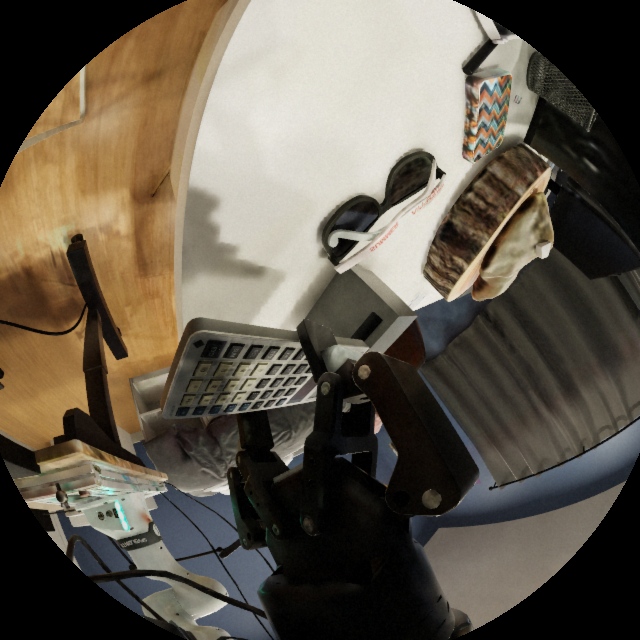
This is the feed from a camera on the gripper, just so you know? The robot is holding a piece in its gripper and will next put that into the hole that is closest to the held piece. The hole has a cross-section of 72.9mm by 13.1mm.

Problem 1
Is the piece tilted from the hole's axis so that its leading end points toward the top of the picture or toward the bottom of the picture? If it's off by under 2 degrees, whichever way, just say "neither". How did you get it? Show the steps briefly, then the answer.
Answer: Leading end at (338, 372)
50 mm back along its center line: (295, 375)
If it were straight, that would be at (295, 386)
The difference has a component of 10.8 px toward the top of the picture
At about 1.48 px/mm, that's 10.8 / 1.48 = 7.3 mm
Its back end leans asin(7.3 / 50) = 8° that way, so its leading end points toward the bottom of the picture
Final answer: Down
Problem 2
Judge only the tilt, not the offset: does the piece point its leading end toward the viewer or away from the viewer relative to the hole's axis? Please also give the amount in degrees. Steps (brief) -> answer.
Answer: If it were straight, the piece would be seen about 37° from end-on
It's seen about 34° from end-on
Its back end leans 37 - 34 = 3° toward the viewer, so its leading end points away from the viewer
Final answer: Away, 3 degrees
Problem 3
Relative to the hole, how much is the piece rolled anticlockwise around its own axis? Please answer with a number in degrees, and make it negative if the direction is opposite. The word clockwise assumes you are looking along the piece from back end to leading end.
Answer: 1
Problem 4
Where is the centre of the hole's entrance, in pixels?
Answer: (354, 342)
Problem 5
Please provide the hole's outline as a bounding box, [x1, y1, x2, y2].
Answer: [329, 310, 382, 371]
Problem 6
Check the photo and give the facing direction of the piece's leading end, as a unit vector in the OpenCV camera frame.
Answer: [0.62, 0.13, 0.77]
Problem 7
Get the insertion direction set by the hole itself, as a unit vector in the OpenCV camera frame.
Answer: [0.63, -0.03, 0.78]
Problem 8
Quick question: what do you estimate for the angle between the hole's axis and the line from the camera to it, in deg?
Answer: 32 degrees
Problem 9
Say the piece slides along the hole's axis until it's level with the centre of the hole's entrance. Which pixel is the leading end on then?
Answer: (359, 364)
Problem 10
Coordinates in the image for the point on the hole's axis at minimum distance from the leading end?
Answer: (332, 347)
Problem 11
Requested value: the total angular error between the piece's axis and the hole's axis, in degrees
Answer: 9 degrees
